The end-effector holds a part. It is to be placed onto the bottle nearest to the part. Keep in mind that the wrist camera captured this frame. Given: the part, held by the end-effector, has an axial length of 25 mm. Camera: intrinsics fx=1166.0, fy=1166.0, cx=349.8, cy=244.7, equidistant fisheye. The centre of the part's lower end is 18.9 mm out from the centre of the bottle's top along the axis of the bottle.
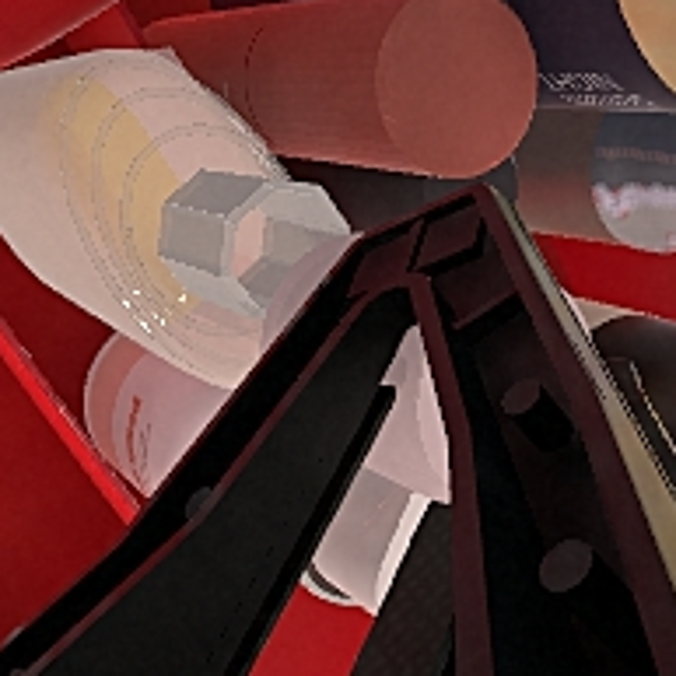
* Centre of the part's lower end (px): (354, 340)
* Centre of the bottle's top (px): (286, 252)
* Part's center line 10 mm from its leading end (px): (416, 360)
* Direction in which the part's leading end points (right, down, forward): [-0.55, -0.11, 0.83]
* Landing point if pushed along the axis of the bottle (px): (271, 308)
